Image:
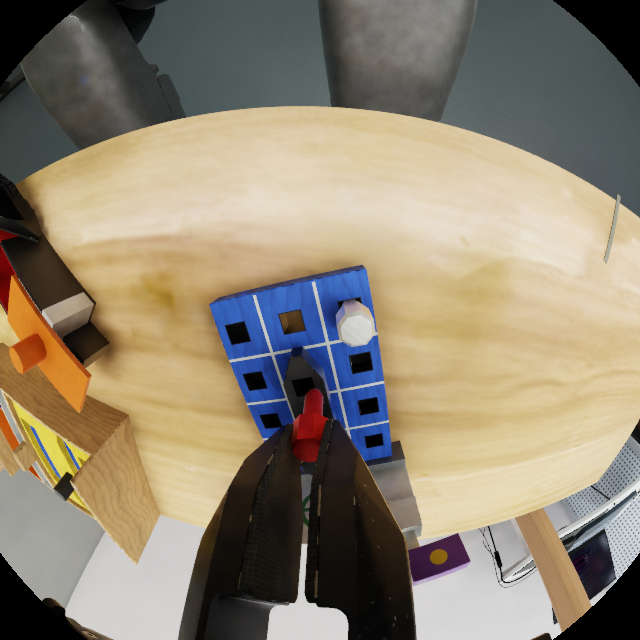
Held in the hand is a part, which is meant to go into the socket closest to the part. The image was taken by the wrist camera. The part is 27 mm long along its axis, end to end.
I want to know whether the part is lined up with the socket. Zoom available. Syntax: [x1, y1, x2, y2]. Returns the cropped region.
[280, 360, 380, 460]
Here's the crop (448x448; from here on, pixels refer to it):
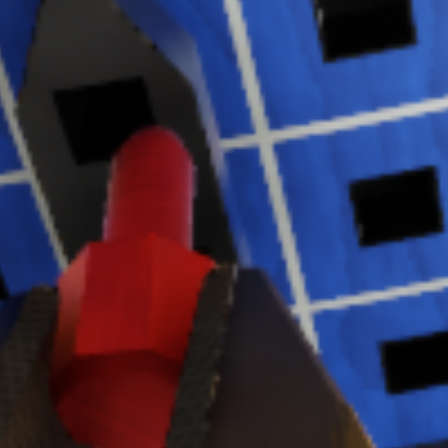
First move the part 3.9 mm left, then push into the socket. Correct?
Not yet. Swing the part's tail end 5.7° closer to the camera, pivoting on its leading end. Then make that move, and push it straight in.
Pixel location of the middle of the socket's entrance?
(108, 122)
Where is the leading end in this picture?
(155, 144)
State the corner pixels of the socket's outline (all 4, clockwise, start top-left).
(50, 90), (143, 75), (164, 152), (75, 166)
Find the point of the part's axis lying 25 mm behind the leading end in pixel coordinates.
(134, 392)
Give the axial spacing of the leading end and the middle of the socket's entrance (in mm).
2.9 mm
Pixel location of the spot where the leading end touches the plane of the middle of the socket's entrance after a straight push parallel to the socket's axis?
(156, 124)
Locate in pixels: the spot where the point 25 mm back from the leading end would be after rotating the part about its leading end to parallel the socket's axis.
(137, 368)
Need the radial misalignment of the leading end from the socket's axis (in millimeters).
3.9 mm
